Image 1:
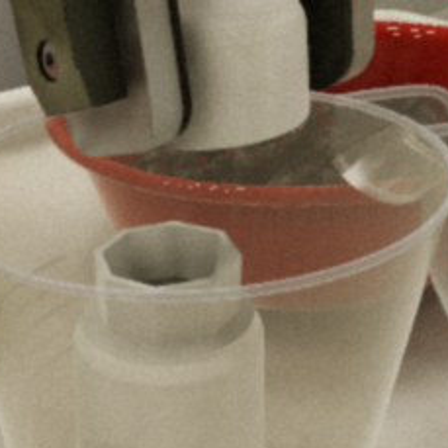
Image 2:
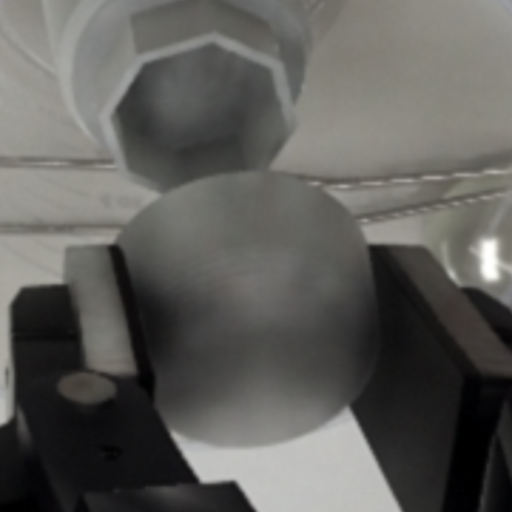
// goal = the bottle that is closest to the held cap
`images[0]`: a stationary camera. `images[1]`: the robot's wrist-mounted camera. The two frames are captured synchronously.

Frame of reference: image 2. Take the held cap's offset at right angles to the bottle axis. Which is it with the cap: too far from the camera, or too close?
Too far from the camera, 6.8 mm.
